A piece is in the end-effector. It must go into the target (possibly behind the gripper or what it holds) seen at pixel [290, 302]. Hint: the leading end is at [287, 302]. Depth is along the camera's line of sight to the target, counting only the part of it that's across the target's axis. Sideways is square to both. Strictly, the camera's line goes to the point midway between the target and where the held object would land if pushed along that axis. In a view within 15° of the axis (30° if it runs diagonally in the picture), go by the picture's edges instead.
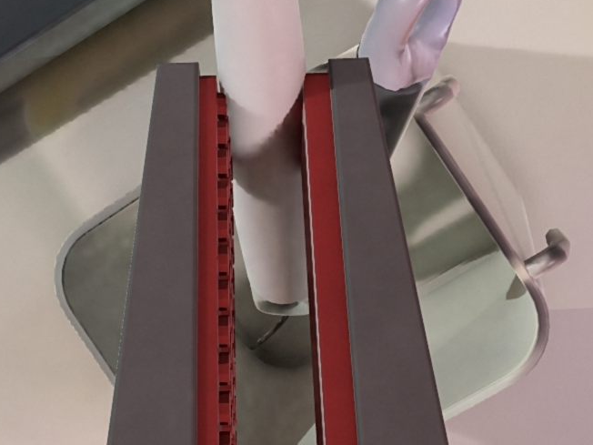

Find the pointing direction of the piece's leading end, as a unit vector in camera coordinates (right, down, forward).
[0.01, 0.44, 0.90]

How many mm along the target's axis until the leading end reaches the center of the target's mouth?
3 mm

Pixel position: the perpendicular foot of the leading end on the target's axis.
[288, 307]

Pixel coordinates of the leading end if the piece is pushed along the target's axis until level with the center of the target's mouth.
[289, 297]

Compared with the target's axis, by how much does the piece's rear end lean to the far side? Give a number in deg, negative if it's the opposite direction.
-35

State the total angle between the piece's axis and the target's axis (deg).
36°
